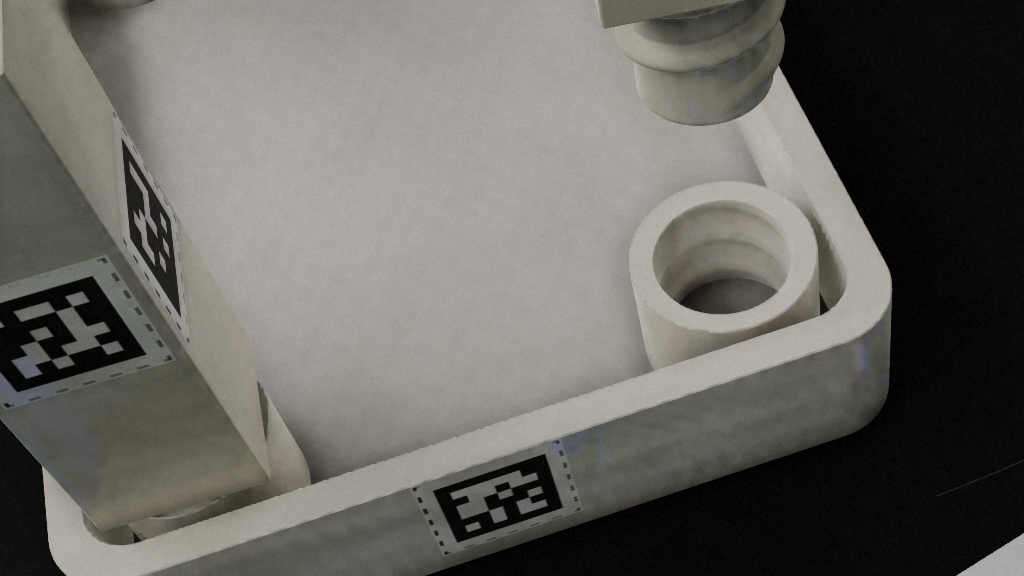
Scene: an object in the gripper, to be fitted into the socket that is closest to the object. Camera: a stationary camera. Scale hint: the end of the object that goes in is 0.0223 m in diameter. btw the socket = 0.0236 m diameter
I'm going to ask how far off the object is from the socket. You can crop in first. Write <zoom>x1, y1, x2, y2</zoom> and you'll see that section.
<zoom>480, 0, 1010, 530</zoom>
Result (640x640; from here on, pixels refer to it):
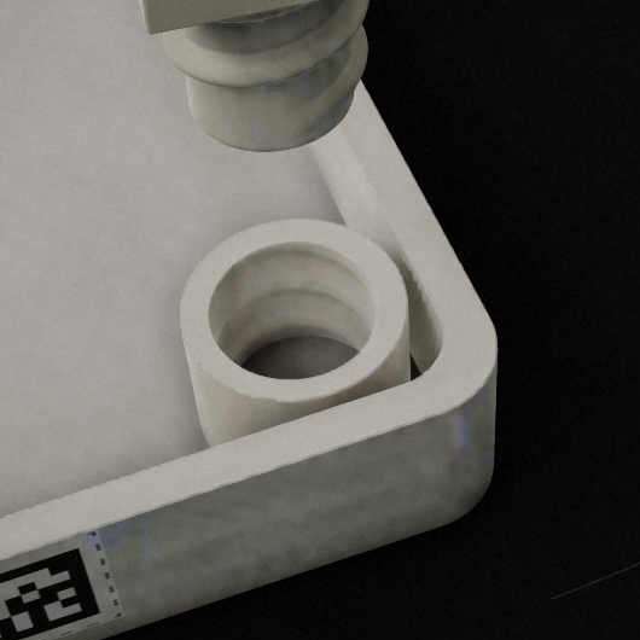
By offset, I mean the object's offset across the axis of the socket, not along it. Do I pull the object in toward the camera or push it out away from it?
Push it out away from the camera, 2.8 mm.
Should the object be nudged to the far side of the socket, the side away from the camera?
Yes
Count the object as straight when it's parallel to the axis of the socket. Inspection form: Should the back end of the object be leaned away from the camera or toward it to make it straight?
The back end should be leaned 6° toward the camera.
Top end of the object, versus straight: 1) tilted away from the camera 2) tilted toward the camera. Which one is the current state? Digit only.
1
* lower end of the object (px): [271, 100]
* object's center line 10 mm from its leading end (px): [266, 36]
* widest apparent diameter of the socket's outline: 169 px
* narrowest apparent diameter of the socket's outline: 135 px
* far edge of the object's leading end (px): [265, 47]
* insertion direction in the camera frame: [0.18, 0.57, 0.80]
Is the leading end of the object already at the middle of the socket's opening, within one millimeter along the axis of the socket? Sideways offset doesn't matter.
no
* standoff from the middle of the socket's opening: 47.0 mm
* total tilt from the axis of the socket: 6 degrees
